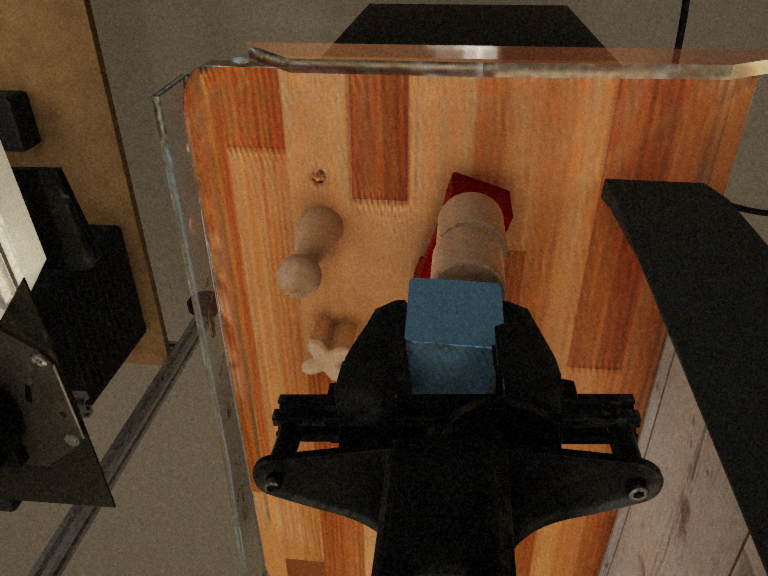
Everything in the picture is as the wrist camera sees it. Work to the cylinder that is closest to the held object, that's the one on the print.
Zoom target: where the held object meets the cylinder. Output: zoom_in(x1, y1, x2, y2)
zoom_in(320, 170, 560, 410)
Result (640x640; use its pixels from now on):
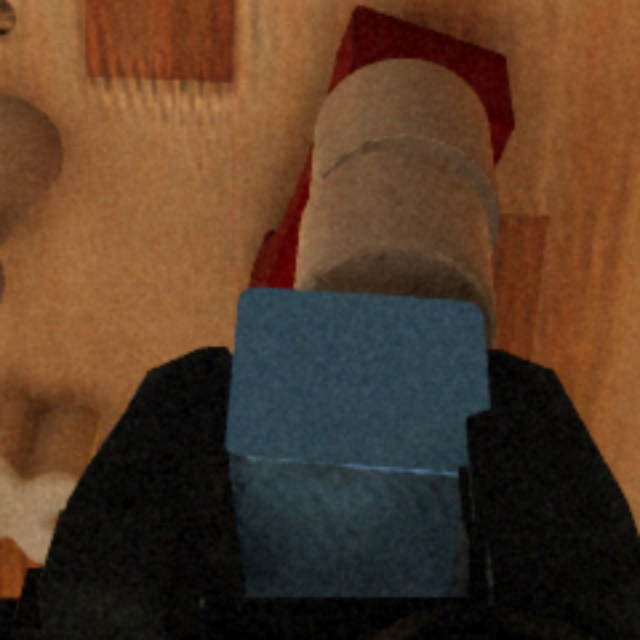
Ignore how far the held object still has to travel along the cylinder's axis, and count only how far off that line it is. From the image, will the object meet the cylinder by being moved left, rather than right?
No
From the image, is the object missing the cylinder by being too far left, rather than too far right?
Yes
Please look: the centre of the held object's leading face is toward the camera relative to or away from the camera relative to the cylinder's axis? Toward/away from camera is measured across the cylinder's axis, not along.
Toward
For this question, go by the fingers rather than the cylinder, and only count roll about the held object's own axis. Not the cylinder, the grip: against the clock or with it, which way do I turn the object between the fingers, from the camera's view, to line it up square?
against
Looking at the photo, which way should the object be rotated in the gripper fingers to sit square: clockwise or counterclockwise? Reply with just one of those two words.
counterclockwise
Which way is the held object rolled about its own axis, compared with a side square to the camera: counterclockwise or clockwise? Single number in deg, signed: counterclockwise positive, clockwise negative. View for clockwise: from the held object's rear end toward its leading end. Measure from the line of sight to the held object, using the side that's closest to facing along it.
-4.5
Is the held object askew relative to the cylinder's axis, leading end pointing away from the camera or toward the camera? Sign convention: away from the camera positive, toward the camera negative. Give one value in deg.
-11.4
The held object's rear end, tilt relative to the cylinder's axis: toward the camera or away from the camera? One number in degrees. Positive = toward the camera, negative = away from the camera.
-11.4
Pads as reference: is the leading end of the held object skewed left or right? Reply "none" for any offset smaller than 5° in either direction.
none
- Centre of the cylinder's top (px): (393, 335)
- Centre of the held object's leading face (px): (350, 374)
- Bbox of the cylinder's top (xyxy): [292, 247, 496, 418]
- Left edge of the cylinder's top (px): (291, 333)
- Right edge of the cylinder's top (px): (497, 337)
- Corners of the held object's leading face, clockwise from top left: (240, 284), (481, 300), (451, 457), (231, 442)
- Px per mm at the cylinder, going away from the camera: 6.1
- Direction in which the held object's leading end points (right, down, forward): [0.08, -0.68, 0.72]
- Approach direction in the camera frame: [0.11, -0.53, 0.84]
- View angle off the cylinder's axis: 32.4°
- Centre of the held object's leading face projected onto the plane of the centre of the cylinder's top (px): (353, 306)
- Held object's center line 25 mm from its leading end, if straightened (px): (345, 493)
